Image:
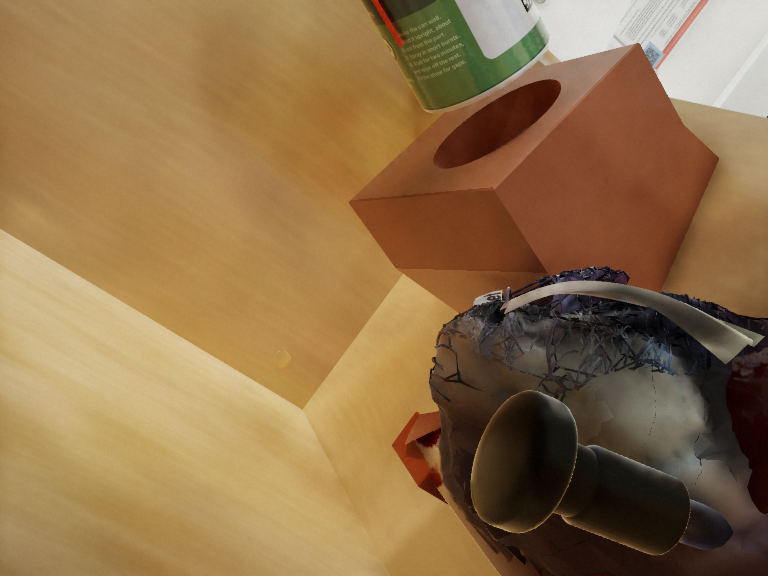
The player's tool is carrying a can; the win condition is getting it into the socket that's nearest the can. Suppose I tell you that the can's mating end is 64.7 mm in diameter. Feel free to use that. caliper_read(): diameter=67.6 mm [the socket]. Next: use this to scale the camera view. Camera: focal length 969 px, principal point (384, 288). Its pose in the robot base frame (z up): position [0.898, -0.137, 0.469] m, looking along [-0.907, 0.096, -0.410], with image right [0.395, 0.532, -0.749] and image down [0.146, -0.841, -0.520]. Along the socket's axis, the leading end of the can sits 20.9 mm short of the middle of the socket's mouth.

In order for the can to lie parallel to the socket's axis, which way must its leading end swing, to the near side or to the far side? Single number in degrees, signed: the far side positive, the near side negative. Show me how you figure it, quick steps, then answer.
If it were straight, the can would be seen about 76° from end-on
It's seen about 75° from end-on
Its rear end leans 76 - 75 = 1° to the near side, so its leading end points to the far side
=> -1
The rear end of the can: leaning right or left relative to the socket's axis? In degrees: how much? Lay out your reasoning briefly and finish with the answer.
Leading end at (487, 75)
30 mm back along its center line: (455, 16)
If it were straight, that would be at (452, 18)
The difference has a component of 4.1 px right
At about 2.33 px/mm, that's 4.1 / 2.33 = 1.8 mm
Its rear end leans asin(1.8 / 30) = 3° that way, so its leading end points left
=> 3° right
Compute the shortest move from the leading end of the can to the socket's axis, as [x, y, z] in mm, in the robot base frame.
[-3.0, -7.2, 2.3]
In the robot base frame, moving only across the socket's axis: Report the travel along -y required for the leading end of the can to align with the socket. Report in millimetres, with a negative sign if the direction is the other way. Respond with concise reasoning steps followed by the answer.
Move right ≈ -8.1 mm, along [0.43, 0.86, -0.28]
Move to the far side ≈ -0.5 mm, along [-0.90, 0.41, -0.13]
y: -8.1 × 0.86 + -0.5 × 0.41 = -7.2 mm
=> 7.2
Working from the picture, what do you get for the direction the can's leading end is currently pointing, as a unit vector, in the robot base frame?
[-0.04, -0.35, -0.94]
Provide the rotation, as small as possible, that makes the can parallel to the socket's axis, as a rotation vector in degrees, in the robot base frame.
[3, -2, 1]
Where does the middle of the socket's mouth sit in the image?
(495, 123)
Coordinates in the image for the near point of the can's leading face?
(498, 92)
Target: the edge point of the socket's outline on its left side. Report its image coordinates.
(433, 163)
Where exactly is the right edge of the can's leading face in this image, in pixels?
(550, 38)
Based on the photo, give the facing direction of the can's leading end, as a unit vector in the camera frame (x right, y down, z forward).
[0.50, 0.77, 0.39]
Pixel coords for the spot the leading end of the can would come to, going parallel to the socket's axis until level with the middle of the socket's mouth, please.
(510, 113)
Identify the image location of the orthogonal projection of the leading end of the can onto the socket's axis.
(471, 85)
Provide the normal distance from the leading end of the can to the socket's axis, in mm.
8.1
